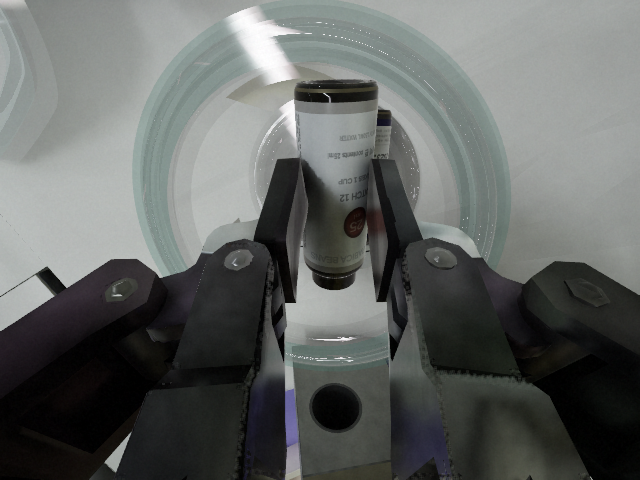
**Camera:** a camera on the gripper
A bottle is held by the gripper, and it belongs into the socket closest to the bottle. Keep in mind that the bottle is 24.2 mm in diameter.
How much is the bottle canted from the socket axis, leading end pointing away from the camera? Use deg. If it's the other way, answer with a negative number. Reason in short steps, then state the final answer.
If it were straight, the bottle would be seen about 60° from end-on
It's seen about 50° from end-on
Its rear end leans 60 - 50 = 10° nearer to the camera, so its leading end points further from the camera
So: 10
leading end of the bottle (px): [333, 275]
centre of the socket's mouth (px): [335, 405]
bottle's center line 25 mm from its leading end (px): [334, 222]
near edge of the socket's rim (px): [335, 429]
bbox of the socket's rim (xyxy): [312, 385, 359, 429]
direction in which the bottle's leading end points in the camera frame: [0.02, 0.84, 0.54]
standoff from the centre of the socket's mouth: 79.0 mm
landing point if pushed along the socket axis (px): [331, 405]
